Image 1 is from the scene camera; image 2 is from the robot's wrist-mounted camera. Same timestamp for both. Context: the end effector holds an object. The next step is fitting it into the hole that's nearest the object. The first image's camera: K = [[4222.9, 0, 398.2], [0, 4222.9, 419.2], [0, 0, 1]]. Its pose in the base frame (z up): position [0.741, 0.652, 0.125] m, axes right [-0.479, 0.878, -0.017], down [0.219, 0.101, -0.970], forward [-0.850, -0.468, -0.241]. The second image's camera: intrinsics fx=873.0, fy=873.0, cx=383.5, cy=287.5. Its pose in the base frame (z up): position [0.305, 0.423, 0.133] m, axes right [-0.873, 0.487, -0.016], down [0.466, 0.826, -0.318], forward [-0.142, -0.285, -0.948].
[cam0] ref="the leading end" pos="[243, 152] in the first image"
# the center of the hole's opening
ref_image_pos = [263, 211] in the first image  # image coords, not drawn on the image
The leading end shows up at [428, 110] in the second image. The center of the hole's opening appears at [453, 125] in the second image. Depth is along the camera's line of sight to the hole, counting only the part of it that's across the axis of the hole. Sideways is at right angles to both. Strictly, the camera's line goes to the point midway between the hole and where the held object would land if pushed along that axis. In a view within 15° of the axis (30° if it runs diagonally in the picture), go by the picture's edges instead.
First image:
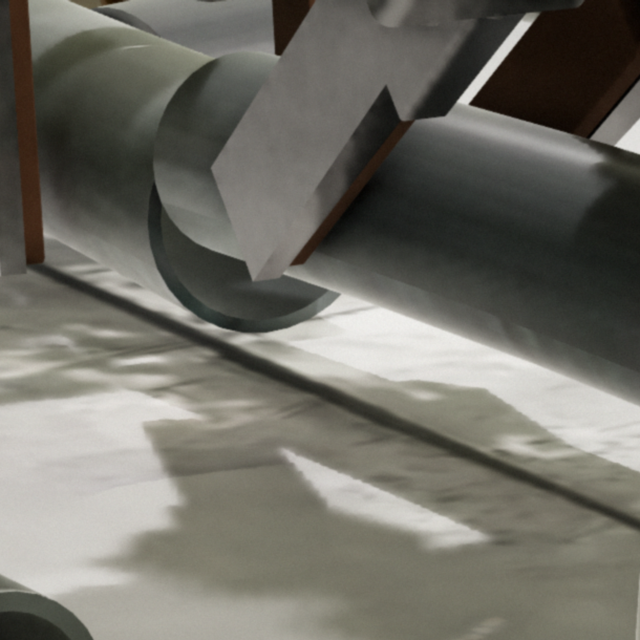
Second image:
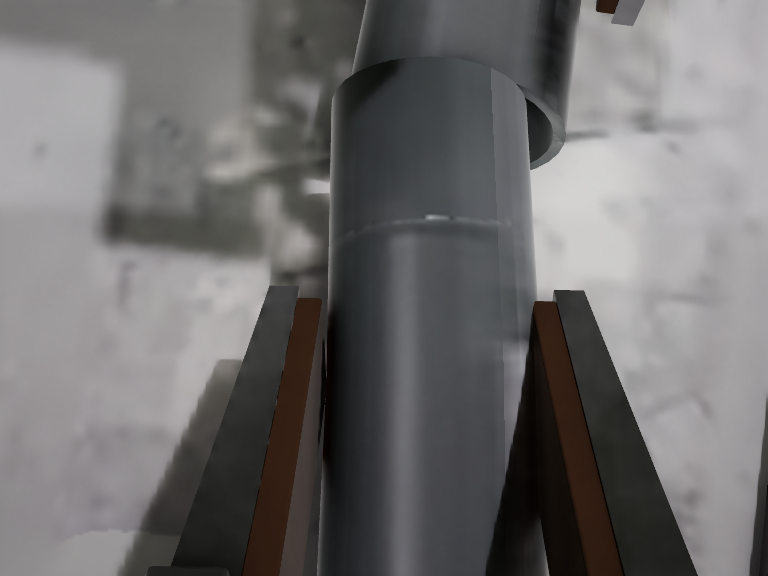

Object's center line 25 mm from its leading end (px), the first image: [338, 183]
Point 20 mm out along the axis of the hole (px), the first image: [319, 240]
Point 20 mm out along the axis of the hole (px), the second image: [434, 250]
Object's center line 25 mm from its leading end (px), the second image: [426, 281]
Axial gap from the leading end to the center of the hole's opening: 2.8 mm
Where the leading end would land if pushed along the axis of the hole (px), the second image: [431, 92]
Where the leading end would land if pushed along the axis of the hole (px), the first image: [236, 148]
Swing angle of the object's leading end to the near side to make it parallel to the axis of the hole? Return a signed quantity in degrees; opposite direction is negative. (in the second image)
0.7
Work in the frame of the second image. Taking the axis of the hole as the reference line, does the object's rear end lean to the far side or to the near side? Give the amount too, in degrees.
0.7 degrees to the near side
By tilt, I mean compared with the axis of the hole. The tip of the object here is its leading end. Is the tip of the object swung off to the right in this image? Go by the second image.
No.
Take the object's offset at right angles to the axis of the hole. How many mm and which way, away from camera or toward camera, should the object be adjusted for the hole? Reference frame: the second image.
8.6 mm away from the camera.
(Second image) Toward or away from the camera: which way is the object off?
Toward the camera
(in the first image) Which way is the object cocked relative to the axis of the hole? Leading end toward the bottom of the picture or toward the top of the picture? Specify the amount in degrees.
4.3 degrees down
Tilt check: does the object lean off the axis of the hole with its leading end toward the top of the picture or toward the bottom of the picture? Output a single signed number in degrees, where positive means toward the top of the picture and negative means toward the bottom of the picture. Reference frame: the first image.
-4.3
